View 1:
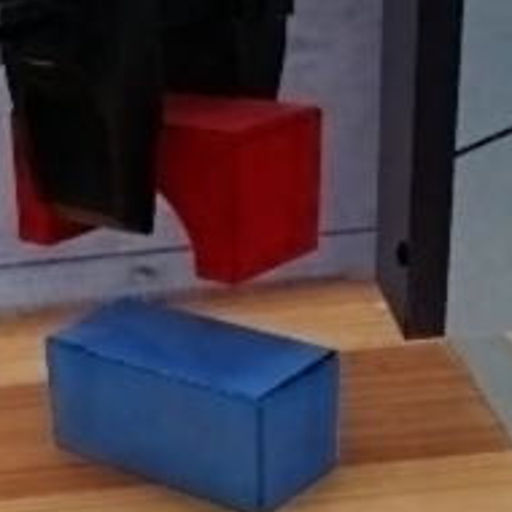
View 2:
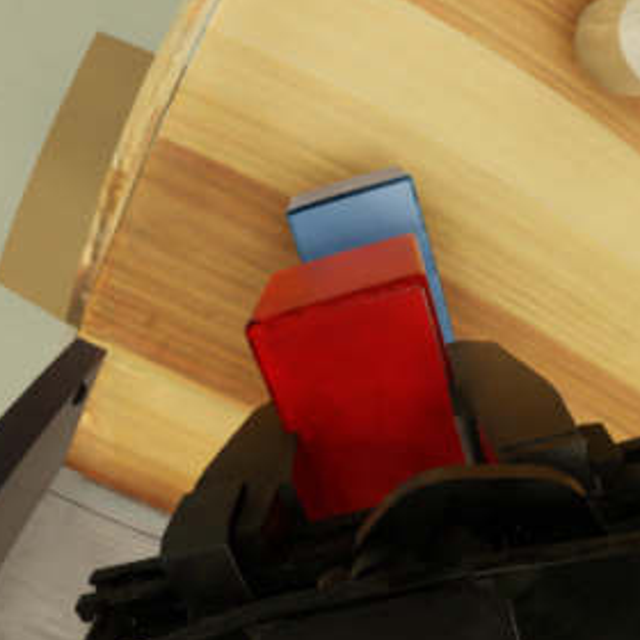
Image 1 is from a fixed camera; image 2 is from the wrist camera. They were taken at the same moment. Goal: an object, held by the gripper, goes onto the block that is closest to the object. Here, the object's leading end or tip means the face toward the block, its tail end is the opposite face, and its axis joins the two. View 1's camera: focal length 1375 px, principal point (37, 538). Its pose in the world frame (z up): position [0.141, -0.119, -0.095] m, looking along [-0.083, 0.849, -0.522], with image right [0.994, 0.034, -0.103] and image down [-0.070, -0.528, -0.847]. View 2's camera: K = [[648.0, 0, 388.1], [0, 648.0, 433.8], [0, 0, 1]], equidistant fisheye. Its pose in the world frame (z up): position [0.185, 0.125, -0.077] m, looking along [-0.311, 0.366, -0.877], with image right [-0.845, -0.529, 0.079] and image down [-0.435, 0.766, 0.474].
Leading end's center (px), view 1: (163, 245)
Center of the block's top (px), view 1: (186, 342)
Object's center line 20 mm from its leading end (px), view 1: (161, 151)
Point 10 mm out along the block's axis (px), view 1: (184, 299)
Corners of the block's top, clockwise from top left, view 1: (40, 336), (125, 293), (343, 348), (260, 401)
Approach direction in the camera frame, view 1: [0.10, 0.85, 0.52]
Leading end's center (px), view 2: (384, 388)
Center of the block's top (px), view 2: (385, 317)
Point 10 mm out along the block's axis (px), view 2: (388, 331)
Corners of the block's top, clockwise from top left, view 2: (282, 211), (412, 172), (474, 413), (362, 445)
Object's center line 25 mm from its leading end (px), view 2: (386, 452)
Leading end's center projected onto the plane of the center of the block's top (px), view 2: (378, 355)
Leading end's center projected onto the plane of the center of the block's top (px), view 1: (168, 328)
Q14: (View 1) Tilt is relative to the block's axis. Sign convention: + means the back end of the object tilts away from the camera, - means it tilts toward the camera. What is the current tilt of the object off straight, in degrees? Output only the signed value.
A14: +4
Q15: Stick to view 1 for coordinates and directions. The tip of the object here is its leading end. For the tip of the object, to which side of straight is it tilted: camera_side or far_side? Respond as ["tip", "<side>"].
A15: ["tip", "camera_side"]
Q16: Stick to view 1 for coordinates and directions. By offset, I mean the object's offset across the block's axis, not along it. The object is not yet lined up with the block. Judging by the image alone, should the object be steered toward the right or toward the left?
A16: Toward the right
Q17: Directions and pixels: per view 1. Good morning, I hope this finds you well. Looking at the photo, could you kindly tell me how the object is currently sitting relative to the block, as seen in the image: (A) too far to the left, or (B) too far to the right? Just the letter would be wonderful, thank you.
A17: A
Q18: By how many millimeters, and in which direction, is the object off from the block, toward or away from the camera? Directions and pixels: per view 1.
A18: 8.5 mm away from the camera
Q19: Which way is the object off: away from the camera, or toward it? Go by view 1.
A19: away
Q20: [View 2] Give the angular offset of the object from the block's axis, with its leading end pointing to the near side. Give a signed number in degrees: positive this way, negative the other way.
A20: 1
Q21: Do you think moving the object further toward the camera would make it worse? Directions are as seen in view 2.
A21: No
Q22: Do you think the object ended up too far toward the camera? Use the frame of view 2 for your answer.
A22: No
